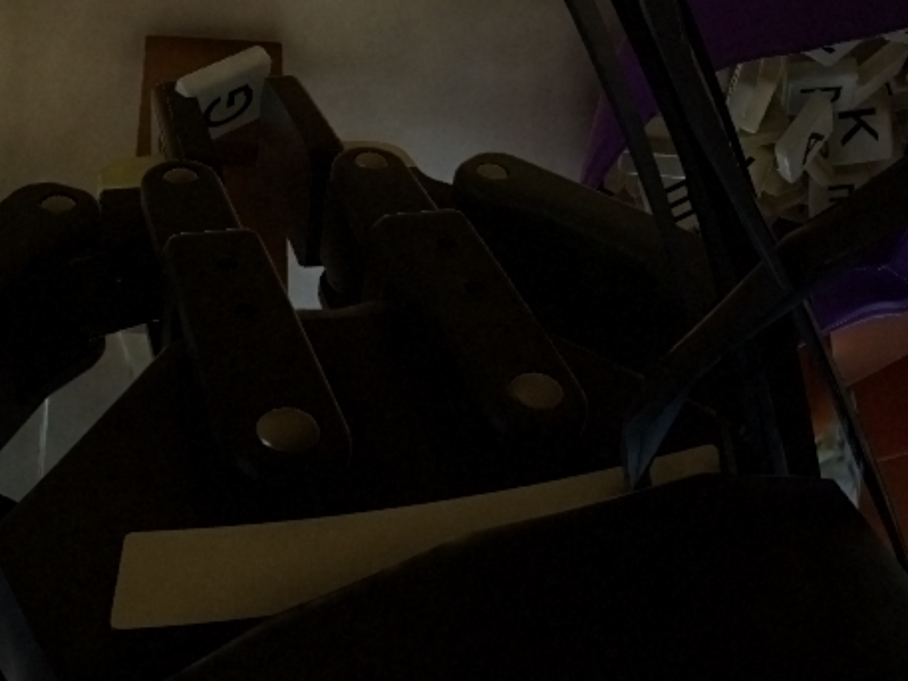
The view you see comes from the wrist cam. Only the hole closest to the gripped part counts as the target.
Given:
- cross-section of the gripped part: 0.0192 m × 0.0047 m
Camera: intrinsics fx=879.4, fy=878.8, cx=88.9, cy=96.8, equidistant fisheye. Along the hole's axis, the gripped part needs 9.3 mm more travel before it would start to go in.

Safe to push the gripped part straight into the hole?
Not yet. Twist the gripped part 32° clockwise, as seen from its back end. Then guide it straight in.
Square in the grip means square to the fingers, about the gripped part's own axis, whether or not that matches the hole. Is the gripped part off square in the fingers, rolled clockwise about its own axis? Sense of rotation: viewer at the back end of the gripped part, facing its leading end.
no
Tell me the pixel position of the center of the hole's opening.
(212, 152)
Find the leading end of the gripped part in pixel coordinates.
(218, 127)
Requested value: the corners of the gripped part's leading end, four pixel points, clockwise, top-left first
(171, 137), (251, 101), (263, 118), (183, 155)
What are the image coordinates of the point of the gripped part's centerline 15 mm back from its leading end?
(223, 82)
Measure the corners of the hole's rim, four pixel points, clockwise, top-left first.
(164, 137), (260, 142), (261, 167), (163, 161)
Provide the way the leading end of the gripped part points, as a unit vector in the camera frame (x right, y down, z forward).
[0.05, 0.61, 0.79]
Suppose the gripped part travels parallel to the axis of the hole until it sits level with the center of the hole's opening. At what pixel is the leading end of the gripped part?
(214, 152)
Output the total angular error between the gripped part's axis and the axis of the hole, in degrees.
1°
